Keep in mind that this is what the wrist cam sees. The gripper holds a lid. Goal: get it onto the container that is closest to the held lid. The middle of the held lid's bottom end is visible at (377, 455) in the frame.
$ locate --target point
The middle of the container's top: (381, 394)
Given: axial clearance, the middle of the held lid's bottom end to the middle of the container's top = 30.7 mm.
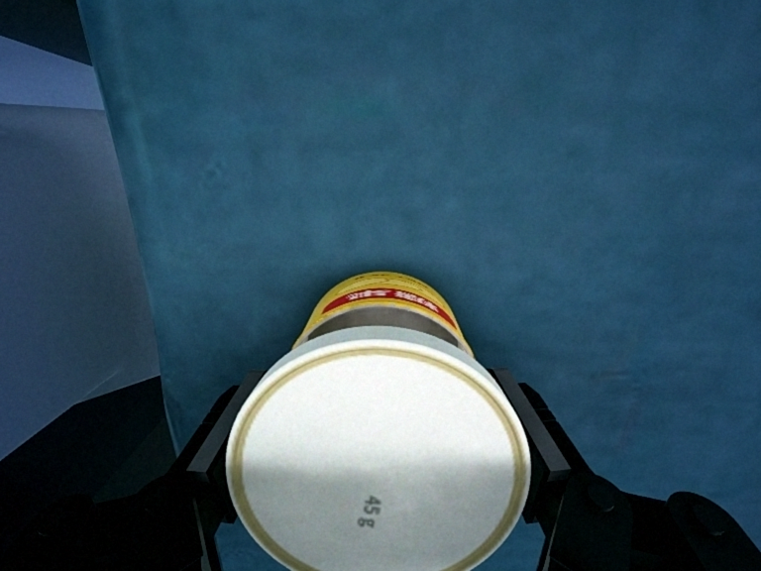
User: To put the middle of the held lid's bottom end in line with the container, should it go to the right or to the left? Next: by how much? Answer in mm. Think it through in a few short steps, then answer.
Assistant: Leading end at (377, 455), container at (381, 394)
Gap along the axis ≈ 30.7 mm
Pushed straight on, it lands at (380, 386)
Its miss has a component of 0.9 px to the left
Scale that way ≈ 2.77 px/mm
Offset = 0.9 / 2.77 = 0.3 mm
Answer: Right, 0.3 mm

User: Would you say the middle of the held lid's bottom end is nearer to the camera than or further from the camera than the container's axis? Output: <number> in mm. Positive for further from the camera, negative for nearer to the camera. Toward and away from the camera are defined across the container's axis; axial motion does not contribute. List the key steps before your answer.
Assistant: Leading end at (377, 455), container at (381, 394)
Gap along the axis ≈ 30.7 mm
Pushed straight on, it lands at (380, 386)
Its miss has a component of 8.0 px nearer to the camera
Scale that way ≈ 2.33 px/mm
Offset = 8.0 / 2.33 = 3.4 mm
Answer: -3.4

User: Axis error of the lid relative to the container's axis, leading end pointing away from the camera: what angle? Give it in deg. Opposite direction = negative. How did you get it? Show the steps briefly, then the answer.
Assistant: If it were straight, the lid would be seen about 46° from end-on
It's seen about 41° from end-on
Its back end leans 46 - 41 = 5° nearer to the camera, so its leading end points further from the camera
Answer: 5

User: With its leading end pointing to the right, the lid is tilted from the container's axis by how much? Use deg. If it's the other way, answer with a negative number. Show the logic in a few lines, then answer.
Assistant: Leading end at (377, 455)
10 mm back along its center line: (376, 485)
If it were straight, that would be at (376, 488)
The difference has a component of 0.0 px to the left
At about 4.1 px/mm, that's 0.0 / 4.1 = 0.0 mm
Its back end leans asin(0.0 / 10) = 0° that way
Answer: 0

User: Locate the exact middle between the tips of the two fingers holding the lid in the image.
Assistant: (379, 379)

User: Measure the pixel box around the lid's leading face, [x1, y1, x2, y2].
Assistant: [240, 326, 517, 561]

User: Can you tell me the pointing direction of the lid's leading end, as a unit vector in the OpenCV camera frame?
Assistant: [0.02, -0.24, 0.97]

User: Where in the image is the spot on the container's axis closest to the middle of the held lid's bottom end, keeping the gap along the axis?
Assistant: (378, 465)
